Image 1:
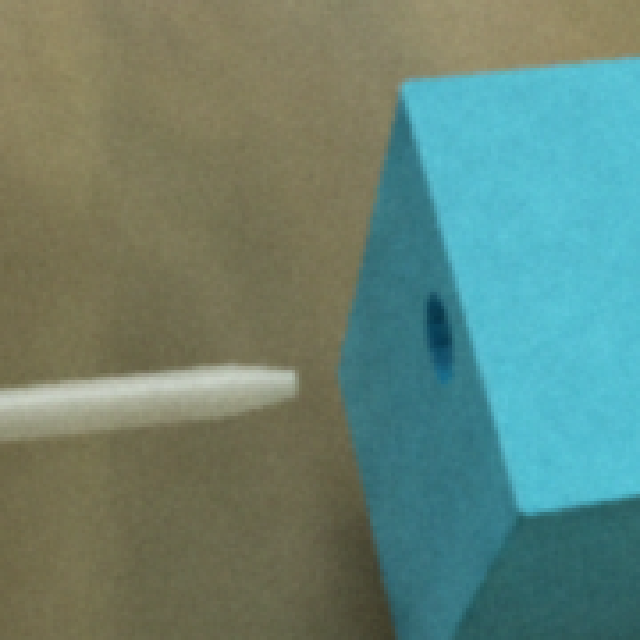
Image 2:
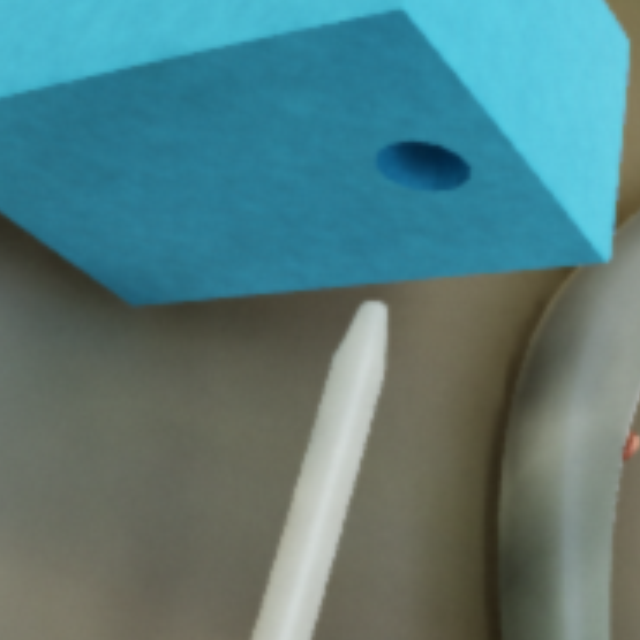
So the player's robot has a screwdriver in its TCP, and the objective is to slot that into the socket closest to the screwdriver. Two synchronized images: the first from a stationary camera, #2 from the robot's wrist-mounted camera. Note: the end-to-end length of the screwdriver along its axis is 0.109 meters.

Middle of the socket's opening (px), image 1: (439, 338)
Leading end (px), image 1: (296, 383)
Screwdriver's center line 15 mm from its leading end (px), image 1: (136, 400)
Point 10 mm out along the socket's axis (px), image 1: (337, 353)
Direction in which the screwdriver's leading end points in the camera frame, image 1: [0.98, -0.09, 0.16]
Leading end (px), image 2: (375, 306)
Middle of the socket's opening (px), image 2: (422, 167)
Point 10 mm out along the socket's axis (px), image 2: (406, 261)
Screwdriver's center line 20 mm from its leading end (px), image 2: (318, 508)
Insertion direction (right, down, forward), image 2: [0.19, -0.91, 0.37]
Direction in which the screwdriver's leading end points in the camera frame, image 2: [0.27, -0.88, 0.39]
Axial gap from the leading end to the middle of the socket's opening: 13.9 mm
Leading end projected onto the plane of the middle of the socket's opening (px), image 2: (399, 176)
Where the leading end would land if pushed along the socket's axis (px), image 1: (436, 362)
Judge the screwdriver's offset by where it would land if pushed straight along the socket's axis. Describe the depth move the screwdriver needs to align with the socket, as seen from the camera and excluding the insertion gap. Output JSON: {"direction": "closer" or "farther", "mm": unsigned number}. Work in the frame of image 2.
{"direction": "closer", "mm": 2.5}
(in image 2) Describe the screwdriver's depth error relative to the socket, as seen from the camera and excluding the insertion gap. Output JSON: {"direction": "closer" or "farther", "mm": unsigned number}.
{"direction": "farther", "mm": 2.5}
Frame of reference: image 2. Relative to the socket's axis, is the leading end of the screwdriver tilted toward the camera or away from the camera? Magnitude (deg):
1° away
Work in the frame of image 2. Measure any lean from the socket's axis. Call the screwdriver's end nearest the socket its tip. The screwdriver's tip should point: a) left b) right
a
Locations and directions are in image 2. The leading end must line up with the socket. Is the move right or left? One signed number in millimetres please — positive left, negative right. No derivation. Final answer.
-2.0
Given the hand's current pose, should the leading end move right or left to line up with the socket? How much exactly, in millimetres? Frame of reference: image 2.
2.0 mm right
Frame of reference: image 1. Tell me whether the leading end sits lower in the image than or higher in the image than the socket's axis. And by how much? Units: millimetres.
2.2 mm lower
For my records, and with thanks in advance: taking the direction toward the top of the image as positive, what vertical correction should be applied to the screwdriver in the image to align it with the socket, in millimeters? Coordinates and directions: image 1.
+2.2 mm
